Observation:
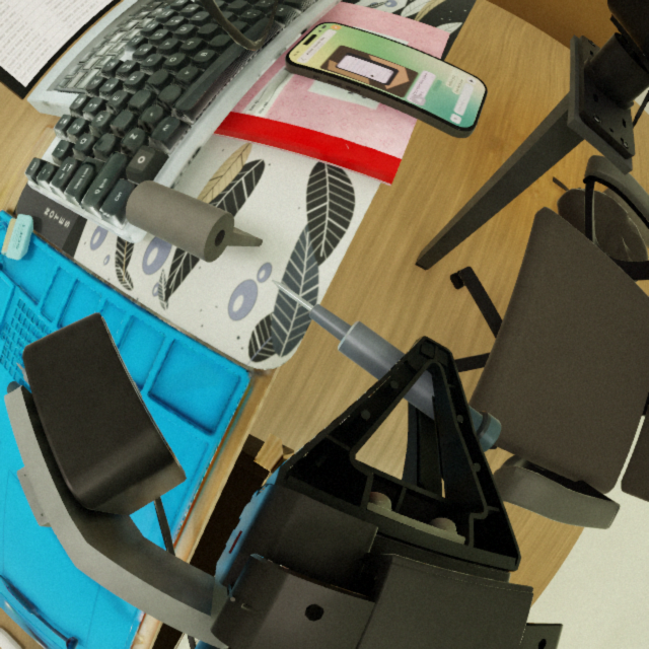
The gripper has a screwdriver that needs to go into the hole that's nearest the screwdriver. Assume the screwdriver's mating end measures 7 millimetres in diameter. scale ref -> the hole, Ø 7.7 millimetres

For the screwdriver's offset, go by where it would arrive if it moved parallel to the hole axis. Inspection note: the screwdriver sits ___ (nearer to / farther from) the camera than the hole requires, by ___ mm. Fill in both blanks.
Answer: Nearer to, 4.2 mm
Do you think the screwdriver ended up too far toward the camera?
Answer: Yes
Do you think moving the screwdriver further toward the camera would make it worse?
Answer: Yes
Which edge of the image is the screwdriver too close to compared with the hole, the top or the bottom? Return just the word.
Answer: bottom
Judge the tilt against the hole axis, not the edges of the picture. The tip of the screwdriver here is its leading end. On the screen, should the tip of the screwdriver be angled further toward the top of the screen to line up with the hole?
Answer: No
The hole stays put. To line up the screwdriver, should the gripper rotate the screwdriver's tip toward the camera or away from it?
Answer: Rotate the tip 7° toward the camera.
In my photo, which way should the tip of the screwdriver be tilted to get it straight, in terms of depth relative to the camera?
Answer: Toward the camera
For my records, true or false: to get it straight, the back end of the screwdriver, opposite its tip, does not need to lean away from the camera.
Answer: False
